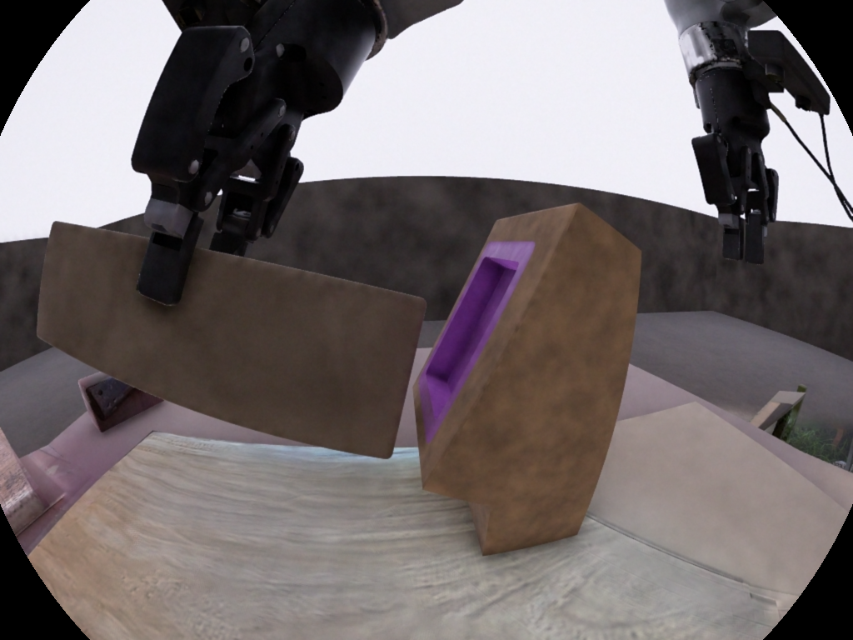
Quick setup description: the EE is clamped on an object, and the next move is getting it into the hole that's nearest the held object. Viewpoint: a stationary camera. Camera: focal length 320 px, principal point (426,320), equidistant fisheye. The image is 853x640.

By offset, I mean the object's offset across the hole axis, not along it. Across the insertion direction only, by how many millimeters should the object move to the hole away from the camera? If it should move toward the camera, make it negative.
-9.0 mm
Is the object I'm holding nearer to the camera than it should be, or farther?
It's farther than it should be.
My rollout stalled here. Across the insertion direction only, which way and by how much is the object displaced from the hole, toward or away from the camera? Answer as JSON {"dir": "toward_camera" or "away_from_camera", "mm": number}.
{"dir": "away_from_camera", "mm": 9.0}
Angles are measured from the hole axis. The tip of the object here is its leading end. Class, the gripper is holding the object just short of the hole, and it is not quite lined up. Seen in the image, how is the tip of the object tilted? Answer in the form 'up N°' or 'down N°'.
up 11.5°
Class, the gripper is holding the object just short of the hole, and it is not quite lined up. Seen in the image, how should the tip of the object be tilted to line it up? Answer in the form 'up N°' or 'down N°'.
down 11.5°
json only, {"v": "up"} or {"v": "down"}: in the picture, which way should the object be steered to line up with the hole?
{"v": "up"}
